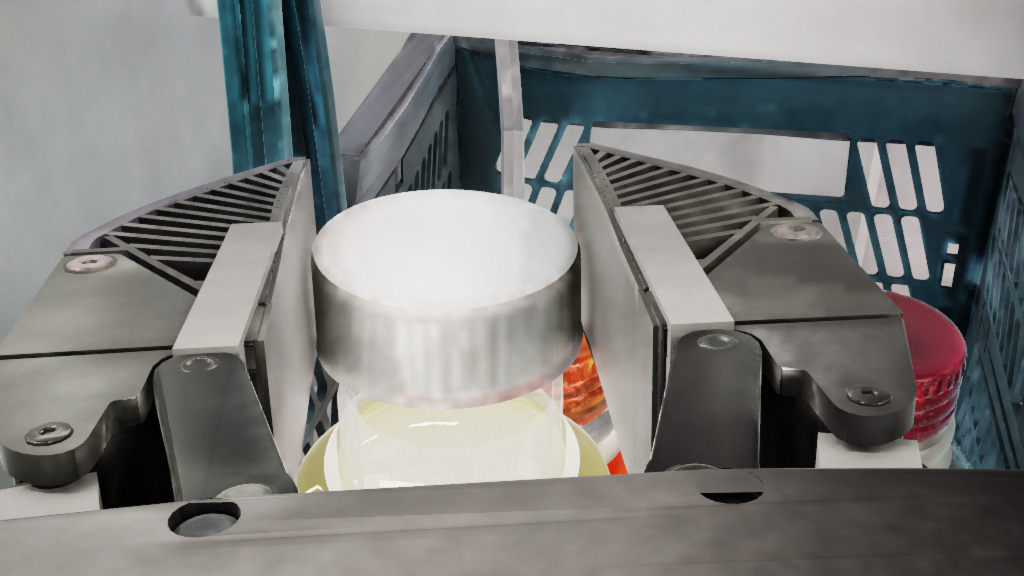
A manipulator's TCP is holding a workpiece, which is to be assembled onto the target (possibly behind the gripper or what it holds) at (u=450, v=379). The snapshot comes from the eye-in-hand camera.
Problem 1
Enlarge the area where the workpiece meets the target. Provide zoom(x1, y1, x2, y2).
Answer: zoom(250, 186, 640, 576)
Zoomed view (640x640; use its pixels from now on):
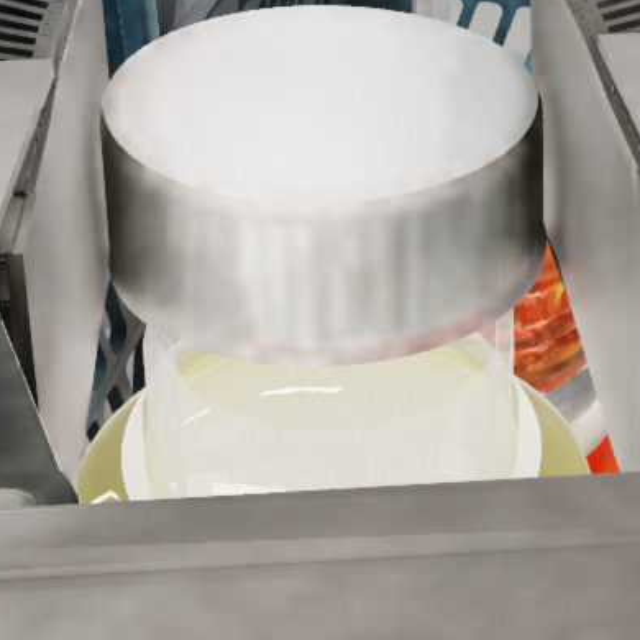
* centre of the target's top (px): [329, 317]
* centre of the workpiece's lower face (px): [327, 247]
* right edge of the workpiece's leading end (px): [546, 240]
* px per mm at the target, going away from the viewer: 6.8
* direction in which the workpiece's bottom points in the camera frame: [0.00, 0.89, 0.46]
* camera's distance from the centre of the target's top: 17.8 cm
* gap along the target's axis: 5.2 mm
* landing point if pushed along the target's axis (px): [328, 292]

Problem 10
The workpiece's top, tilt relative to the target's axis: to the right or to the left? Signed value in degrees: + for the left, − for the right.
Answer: 0

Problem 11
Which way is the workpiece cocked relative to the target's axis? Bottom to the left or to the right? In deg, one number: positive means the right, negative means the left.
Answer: 0

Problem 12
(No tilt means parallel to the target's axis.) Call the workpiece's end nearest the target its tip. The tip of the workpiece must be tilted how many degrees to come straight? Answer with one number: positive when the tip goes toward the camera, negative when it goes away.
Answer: -6°

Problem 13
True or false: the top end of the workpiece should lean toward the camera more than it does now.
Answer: True

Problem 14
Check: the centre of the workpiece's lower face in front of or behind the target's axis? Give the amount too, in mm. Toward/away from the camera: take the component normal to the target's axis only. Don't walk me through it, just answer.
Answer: 3.8 mm behind

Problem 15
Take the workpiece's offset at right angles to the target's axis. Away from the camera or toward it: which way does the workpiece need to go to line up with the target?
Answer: toward
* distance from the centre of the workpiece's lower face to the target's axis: 3.8 mm
